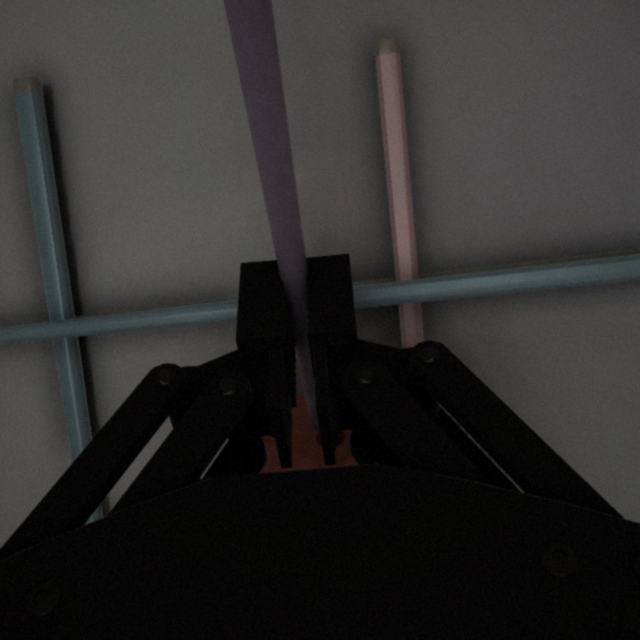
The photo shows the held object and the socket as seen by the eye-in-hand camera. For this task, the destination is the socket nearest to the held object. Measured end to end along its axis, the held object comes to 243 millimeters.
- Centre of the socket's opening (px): x=330, y=436
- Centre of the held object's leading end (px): x=319, y=427
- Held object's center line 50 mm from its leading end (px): x=293, y=273
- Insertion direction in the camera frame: [0.11, 0.79, 0.61]
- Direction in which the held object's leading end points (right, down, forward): [0.09, 0.64, 0.76]
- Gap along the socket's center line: 1.5 mm
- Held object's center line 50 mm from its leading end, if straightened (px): x=290, y=235
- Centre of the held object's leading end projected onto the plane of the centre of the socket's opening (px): x=320, y=431
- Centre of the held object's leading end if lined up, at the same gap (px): x=329, y=431
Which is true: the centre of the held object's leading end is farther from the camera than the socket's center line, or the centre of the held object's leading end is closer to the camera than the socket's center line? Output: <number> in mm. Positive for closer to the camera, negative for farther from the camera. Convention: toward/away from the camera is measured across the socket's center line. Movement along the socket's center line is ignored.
-2.0
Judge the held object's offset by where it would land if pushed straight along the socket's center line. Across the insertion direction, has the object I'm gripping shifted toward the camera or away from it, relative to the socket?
It has shifted away from the camera.
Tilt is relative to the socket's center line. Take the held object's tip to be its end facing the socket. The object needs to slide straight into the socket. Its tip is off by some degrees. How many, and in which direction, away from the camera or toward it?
12 degrees, away from the camera.
